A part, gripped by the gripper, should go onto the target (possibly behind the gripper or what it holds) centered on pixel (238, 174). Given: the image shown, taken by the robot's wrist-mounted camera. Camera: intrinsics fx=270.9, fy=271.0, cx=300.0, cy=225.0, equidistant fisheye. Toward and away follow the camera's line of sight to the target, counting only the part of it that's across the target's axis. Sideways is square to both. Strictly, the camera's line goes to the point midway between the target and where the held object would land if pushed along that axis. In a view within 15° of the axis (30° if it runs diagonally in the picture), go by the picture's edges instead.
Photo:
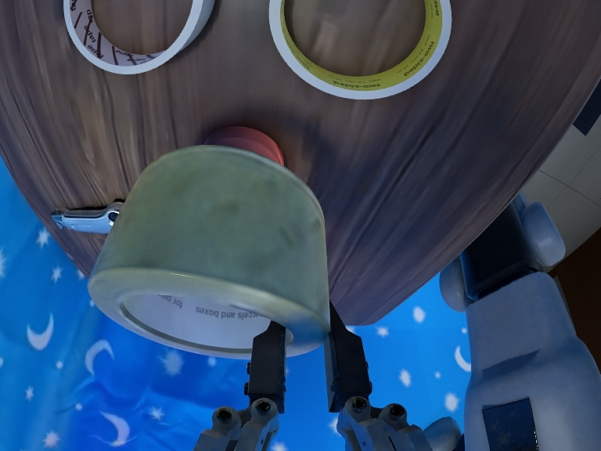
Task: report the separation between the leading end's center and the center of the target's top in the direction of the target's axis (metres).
0.0588 m
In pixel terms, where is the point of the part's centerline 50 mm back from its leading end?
(209, 305)
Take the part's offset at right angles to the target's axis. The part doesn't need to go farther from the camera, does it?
Yes, it does.
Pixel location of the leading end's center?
(225, 226)
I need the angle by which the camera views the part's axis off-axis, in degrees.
52°
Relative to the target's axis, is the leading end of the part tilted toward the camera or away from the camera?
away
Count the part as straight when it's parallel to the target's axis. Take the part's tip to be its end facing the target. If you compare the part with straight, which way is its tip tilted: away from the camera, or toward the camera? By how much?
Away from the camera, 2 degrees
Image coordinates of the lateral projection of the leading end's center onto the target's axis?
(222, 237)
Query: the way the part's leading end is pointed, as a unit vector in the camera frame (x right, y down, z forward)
[0.01, -0.77, 0.64]
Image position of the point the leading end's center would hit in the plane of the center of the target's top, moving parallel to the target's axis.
(241, 163)
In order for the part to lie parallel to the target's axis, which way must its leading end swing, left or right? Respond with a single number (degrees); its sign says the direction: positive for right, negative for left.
0
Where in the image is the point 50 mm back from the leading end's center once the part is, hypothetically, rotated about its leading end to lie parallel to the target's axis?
(208, 306)
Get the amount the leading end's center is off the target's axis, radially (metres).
0.0124 m
